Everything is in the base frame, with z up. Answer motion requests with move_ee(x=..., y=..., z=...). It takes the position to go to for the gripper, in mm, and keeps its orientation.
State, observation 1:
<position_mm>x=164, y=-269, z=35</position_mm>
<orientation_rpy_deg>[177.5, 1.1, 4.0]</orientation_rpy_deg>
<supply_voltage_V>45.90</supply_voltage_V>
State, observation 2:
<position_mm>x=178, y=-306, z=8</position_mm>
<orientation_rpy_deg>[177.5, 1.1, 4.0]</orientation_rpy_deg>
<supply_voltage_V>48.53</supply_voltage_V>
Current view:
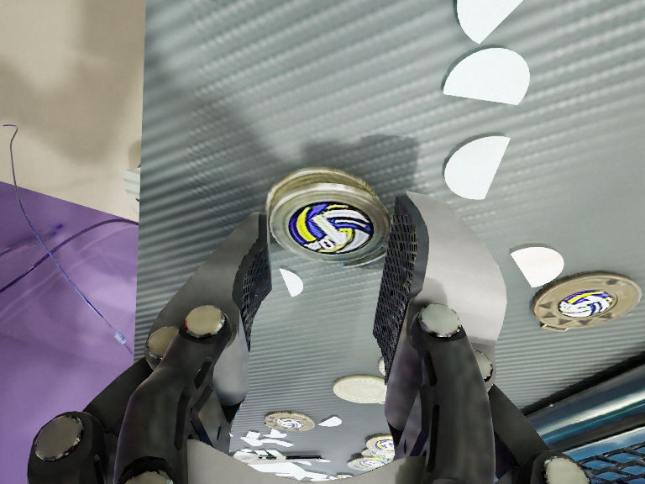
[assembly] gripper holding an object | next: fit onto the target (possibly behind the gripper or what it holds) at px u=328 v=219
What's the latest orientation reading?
[177.5, 1.1, 4.0]
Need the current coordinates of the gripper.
x=178, y=-306, z=8
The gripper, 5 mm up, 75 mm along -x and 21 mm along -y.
move_ee(x=103, y=-327, z=13)
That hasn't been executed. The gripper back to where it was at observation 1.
move_ee(x=164, y=-269, z=35)
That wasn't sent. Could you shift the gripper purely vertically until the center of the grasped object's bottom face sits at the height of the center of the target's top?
move_ee(x=178, y=-306, z=3)
